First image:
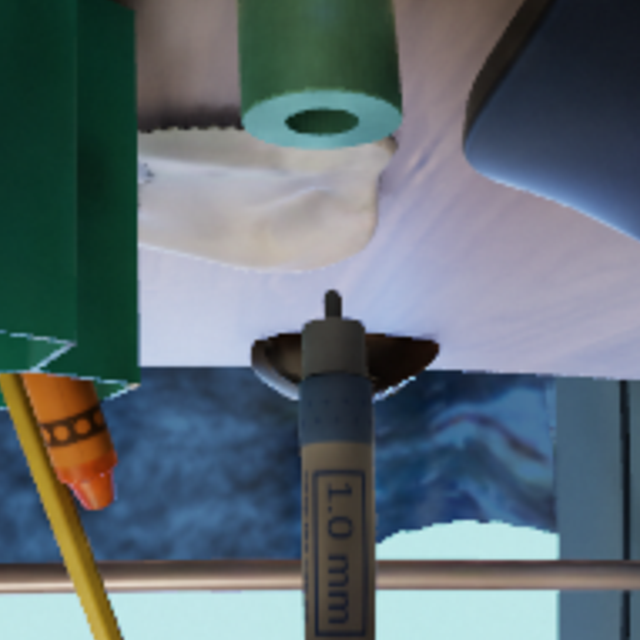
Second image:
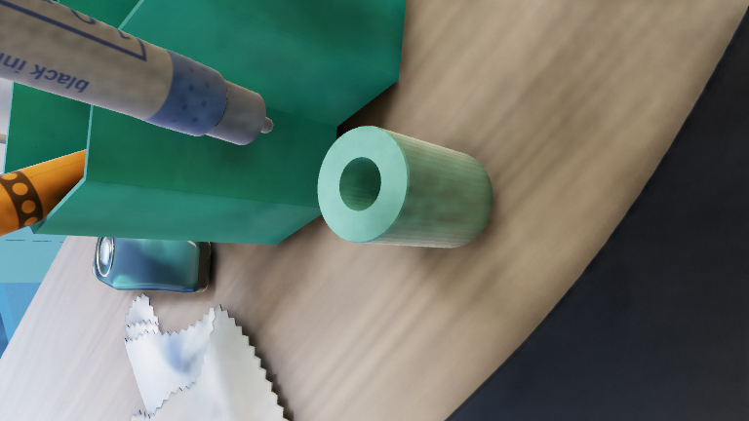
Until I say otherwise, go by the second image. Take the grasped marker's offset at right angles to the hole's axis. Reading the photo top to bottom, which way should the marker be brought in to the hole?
Toward the bottom
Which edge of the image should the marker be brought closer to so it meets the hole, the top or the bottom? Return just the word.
bottom
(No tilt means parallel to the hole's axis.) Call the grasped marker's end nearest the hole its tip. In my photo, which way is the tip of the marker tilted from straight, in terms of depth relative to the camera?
Away from the camera
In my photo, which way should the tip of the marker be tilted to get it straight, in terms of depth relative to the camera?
Toward the camera
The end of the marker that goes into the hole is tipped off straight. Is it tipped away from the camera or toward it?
away
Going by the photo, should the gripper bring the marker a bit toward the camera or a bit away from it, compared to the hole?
A bit away from the camera, 3.7 mm.
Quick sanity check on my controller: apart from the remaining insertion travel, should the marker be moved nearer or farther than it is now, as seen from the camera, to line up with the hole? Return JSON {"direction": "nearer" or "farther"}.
{"direction": "farther"}
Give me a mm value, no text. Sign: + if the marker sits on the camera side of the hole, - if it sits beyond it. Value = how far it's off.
3.7
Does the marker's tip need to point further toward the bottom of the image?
No
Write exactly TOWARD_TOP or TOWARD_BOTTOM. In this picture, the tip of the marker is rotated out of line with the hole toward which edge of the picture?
TOWARD_BOTTOM
